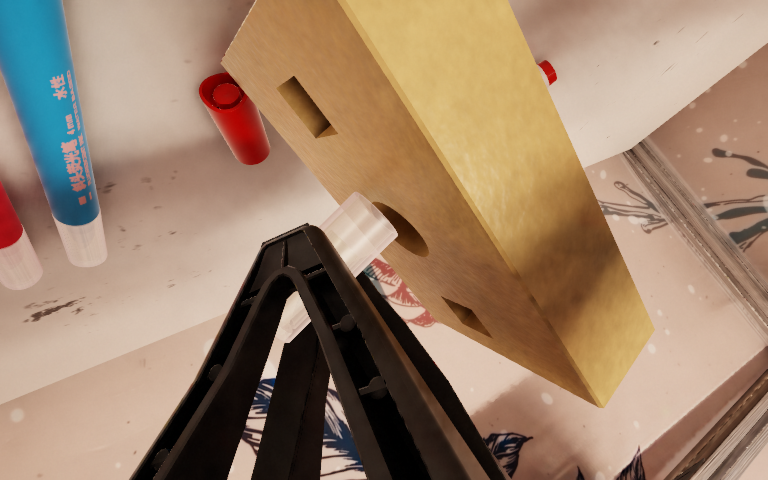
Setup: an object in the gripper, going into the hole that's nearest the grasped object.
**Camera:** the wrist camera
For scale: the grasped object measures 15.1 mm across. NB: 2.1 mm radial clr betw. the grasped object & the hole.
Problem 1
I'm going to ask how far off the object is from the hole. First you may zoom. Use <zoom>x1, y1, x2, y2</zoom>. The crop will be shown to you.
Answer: <zoom>300, 150, 530, 380</zoom>
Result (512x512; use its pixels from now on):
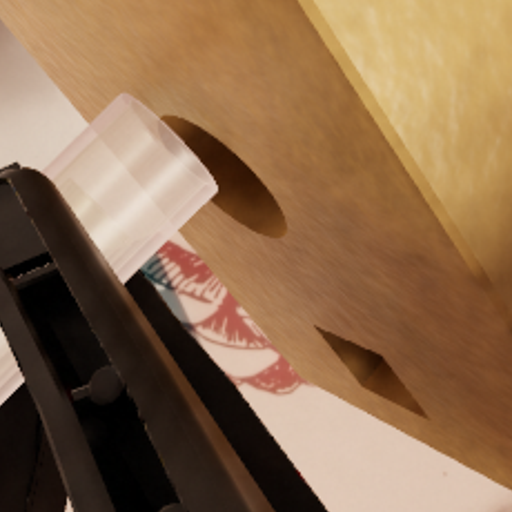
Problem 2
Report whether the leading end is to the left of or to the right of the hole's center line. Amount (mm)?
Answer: 6.9 mm left
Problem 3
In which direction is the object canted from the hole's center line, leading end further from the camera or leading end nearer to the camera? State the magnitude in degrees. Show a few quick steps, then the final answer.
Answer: Leading end at (170, 142)
10 mm back along its center line: (105, 205)
If it were straight, that would be at (107, 205)
The difference has a component of 2.8 px further from the camera
At about 1.78 px/mm, that's 2.8 / 1.78 = 1.6 mm
Its rear end leans asin(1.6 / 10) = 9° that way, so its leading end points nearer to the camera
=> 9° nearer
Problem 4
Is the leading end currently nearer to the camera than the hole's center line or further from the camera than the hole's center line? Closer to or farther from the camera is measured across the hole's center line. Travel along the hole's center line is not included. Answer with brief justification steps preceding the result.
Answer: Leading end at (170, 142), hole at (220, 178)
Gap along the axis ≈ 1.7 mm
Pushed straight in, it lands at (180, 131)
Its miss has a component of 5.6 px nearer to the camera
Scale that way ≈ 2.67 px/mm
Offset = 5.6 / 2.67 = 2.1 mm
=> nearer
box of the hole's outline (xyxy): [157, 114, 287, 238]
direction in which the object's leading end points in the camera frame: [0.70, -0.70, 0.10]
